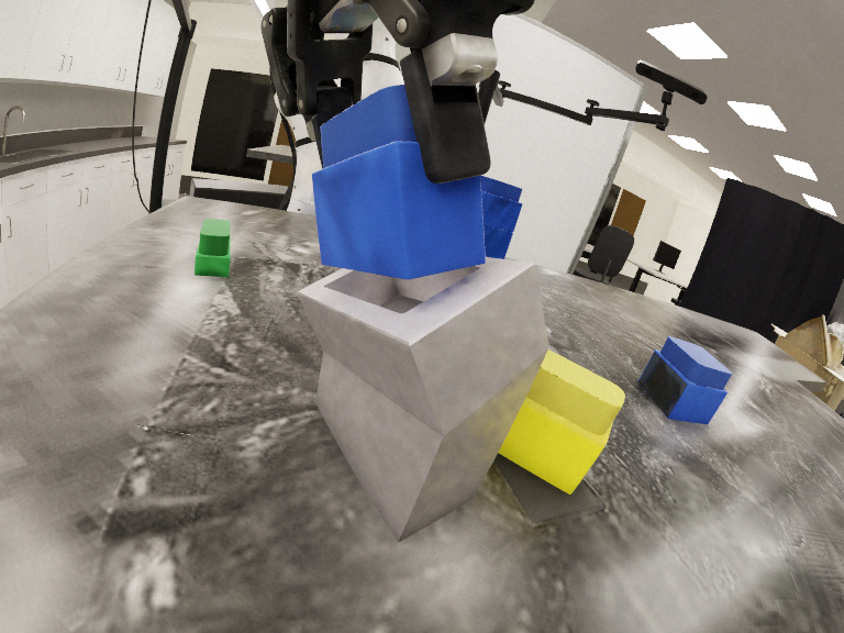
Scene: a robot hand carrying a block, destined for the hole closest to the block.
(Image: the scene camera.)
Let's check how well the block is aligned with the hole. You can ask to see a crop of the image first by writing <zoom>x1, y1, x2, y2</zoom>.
<zoom>260, 50, 560, 350</zoom>
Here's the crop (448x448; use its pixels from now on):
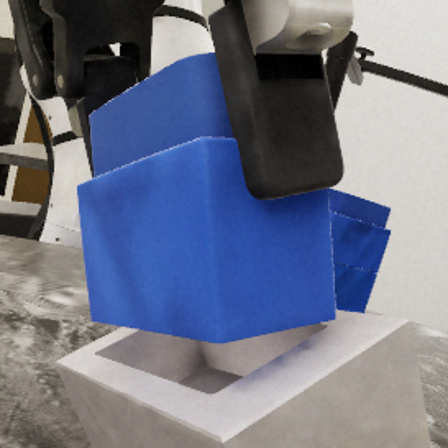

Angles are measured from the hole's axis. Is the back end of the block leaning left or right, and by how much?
Right, 13.5°

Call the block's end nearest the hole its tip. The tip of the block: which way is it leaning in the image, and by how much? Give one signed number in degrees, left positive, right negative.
13.5°

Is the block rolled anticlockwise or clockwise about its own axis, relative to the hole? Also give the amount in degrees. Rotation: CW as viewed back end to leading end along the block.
Anticlockwise, 1.6°

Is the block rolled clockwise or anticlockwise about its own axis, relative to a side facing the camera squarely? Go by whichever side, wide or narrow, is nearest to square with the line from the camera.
Anticlockwise

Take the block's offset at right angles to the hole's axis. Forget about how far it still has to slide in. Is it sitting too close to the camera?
Yes

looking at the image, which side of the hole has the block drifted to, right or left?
right

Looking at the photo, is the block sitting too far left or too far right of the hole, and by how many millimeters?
Too far right, 3 mm

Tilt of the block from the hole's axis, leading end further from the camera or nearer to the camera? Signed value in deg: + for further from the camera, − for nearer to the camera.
-7.3

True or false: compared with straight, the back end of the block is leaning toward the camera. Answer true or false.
false

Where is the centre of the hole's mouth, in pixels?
[195, 340]

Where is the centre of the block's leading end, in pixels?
[198, 319]

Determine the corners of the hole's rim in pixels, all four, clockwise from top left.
[93, 353], [185, 306], [330, 325], [212, 395]

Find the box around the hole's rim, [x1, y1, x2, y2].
[93, 306, 330, 395]

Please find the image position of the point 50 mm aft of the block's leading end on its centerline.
[180, 113]

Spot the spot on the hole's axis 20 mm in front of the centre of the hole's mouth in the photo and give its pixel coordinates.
[169, 267]

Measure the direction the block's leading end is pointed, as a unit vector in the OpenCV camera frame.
[0.08, 0.96, 0.28]

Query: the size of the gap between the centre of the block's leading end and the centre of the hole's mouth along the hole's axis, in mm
7 mm

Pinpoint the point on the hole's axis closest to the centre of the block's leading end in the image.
[186, 316]

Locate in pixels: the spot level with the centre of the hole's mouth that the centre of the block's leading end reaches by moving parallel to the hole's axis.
[207, 343]

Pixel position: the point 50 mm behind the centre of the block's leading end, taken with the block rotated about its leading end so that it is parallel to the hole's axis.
[130, 119]
